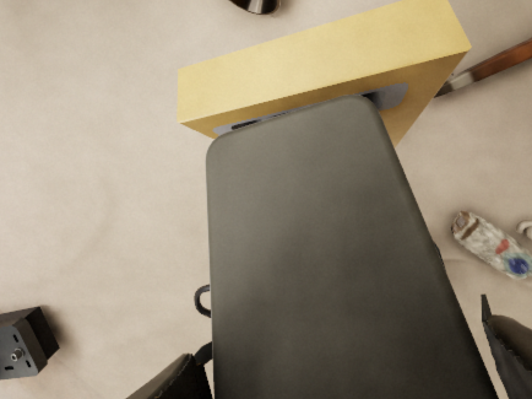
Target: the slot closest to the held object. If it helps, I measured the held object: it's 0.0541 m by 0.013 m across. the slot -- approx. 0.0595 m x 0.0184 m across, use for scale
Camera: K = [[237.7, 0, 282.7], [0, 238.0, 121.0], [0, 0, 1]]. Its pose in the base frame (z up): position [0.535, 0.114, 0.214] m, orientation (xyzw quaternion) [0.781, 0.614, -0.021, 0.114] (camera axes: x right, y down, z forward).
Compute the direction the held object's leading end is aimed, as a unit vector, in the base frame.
[-0.84, -0.07, -0.53]
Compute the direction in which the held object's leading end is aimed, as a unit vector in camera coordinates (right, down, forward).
[-0.18, -0.88, 0.44]
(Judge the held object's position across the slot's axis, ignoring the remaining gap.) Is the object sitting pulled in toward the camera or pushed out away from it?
Pulled in toward the camera, 16.9 mm.
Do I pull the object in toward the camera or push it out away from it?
Push it out away from the camera, 16.9 mm.
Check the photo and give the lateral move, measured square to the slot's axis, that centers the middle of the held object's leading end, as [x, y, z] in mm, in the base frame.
[8.3, 4.9, -15.9]
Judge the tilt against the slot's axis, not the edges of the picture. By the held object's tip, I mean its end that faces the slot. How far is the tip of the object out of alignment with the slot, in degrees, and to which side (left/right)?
3.3 degrees, left
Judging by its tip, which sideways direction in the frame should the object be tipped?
Right
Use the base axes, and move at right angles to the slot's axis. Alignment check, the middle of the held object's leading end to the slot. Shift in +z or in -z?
-z
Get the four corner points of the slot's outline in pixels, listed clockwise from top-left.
x=227, y=126, x=387, y=88, x=381, y=108, x=246, y=138
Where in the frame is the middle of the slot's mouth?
x=306, y=117
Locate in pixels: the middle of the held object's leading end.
x=285, y=120
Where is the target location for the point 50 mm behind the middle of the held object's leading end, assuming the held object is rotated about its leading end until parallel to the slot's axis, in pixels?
x=312, y=305
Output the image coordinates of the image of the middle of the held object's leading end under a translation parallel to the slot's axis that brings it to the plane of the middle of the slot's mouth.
x=282, y=103
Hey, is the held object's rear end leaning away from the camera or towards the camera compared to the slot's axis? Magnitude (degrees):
towards, 5.1°
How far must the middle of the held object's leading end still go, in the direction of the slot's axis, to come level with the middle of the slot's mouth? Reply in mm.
6.2 mm
